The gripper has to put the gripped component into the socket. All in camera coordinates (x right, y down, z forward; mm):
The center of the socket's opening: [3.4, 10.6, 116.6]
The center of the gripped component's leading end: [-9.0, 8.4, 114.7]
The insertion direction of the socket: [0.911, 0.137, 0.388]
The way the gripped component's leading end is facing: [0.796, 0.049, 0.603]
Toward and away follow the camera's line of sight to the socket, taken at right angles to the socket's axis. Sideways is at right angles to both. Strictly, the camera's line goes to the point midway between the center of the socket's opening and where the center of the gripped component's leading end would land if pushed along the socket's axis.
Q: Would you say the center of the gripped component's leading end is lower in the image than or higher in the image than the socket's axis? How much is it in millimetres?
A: Higher, 0.6 mm
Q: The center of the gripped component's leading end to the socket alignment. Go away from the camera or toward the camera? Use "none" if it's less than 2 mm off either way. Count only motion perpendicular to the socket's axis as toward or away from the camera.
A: Toward
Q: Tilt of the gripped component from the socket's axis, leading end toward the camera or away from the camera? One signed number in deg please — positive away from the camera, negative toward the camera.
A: 13.9
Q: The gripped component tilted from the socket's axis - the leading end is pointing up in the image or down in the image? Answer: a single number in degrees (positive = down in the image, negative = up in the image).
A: -5.3
